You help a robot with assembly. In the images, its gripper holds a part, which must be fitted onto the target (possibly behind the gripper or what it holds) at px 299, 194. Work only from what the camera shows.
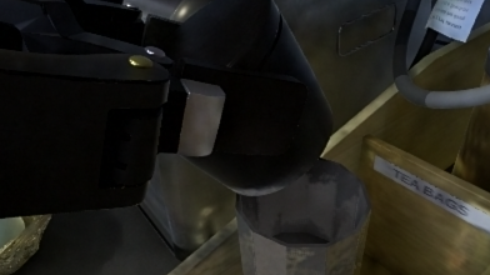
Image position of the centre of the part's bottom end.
(273, 142)
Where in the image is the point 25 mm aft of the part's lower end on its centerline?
(237, 101)
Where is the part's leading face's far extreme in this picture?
(270, 102)
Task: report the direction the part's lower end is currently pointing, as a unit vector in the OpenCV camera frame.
[0.62, 0.59, 0.52]
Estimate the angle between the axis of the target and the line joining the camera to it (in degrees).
46°
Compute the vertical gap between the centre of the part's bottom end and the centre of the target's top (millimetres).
12.5 mm
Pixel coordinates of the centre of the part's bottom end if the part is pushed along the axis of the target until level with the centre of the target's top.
(274, 166)
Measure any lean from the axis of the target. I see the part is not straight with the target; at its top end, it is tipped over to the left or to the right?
It is tipped to the left.
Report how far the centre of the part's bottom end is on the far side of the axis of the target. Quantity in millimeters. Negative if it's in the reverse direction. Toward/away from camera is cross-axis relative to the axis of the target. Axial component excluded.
16.3
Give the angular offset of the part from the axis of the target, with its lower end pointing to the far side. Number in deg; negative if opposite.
10
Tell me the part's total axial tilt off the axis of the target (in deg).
31°
